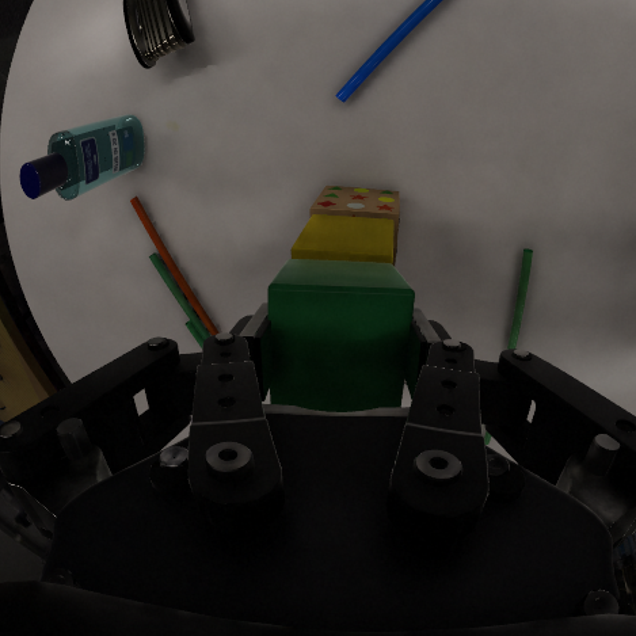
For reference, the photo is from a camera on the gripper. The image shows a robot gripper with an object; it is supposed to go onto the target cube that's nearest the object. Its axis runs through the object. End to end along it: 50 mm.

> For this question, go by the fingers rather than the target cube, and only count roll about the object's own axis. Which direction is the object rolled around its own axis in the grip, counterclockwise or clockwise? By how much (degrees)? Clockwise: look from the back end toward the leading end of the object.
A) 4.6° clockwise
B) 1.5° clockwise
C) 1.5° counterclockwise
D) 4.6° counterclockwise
B
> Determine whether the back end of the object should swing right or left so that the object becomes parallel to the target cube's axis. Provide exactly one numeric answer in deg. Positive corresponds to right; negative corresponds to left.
-5.1
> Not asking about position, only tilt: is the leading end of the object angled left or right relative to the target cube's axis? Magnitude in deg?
Left, 5.1°
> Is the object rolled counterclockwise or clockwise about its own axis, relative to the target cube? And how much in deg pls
Clockwise, 0.8°
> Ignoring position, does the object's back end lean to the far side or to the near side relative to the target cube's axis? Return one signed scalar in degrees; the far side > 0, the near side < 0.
-18.4
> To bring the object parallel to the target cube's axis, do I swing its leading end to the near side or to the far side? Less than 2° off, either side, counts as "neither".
Near side
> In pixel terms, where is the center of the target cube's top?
(339, 296)
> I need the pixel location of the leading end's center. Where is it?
(337, 311)
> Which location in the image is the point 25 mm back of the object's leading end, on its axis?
(338, 330)
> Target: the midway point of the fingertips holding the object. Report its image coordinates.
(339, 328)
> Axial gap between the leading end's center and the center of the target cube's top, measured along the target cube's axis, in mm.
13.0 mm
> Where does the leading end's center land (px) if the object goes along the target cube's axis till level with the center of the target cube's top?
(341, 296)
